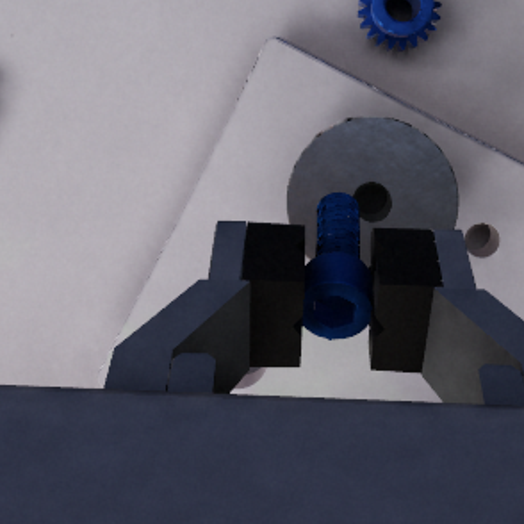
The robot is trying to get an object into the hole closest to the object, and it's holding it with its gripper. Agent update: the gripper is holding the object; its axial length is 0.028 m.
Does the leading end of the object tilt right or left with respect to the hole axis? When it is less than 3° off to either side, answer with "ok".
ok

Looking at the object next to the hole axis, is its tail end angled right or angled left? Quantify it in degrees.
1.2° left

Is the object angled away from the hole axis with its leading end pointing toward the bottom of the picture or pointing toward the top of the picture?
Up

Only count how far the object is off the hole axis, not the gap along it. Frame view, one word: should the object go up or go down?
down

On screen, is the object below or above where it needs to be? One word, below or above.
above

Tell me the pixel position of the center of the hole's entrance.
(372, 202)

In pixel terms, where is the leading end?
(338, 207)

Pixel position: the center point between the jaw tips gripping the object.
(335, 252)

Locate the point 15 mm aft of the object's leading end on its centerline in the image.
(336, 259)

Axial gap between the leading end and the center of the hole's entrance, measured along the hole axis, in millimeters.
Hard to tell when looking along the axis: about 26 to 48 mm. A side view would settle it.

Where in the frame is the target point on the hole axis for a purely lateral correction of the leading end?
(381, 220)

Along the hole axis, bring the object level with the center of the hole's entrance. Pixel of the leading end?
(336, 191)

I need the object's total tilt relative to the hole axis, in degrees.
31.5
